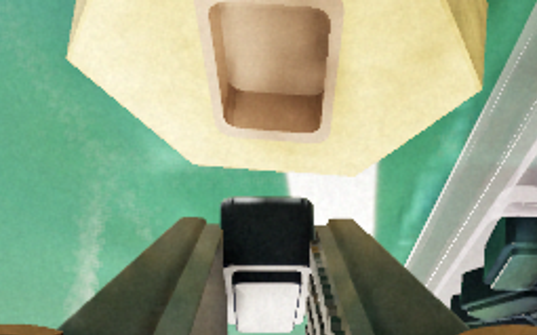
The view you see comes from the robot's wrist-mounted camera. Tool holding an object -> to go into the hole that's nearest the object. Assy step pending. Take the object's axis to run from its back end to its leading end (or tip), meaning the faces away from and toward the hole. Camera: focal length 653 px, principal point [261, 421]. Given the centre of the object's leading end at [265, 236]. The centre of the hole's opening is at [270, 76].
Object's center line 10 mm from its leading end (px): [265, 292]
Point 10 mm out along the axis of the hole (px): [264, 131]
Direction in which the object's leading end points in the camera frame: [0.00, -0.98, 0.18]
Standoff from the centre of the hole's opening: 25.7 mm
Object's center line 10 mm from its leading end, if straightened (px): [259, 292]
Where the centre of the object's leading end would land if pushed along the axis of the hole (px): [281, 98]
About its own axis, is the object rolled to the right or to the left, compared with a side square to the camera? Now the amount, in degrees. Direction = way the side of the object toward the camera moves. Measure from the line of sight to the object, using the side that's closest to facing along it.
Right, 1.2 degrees
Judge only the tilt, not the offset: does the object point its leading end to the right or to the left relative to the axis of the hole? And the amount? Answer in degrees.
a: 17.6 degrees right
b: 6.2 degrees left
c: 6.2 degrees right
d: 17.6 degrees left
b
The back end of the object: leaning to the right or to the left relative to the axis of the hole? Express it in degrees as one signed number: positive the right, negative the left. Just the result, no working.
6.2
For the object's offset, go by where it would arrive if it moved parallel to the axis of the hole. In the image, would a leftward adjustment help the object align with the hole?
Yes
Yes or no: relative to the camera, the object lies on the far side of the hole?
Yes
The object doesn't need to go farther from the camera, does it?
No, it doesn't.
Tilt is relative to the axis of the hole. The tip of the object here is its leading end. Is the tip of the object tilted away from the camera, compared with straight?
Yes
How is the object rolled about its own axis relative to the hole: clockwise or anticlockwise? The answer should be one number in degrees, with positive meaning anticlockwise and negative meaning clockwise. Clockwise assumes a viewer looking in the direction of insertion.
-2.5
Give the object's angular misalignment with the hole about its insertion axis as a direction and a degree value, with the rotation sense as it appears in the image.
clockwise 2.5 deg
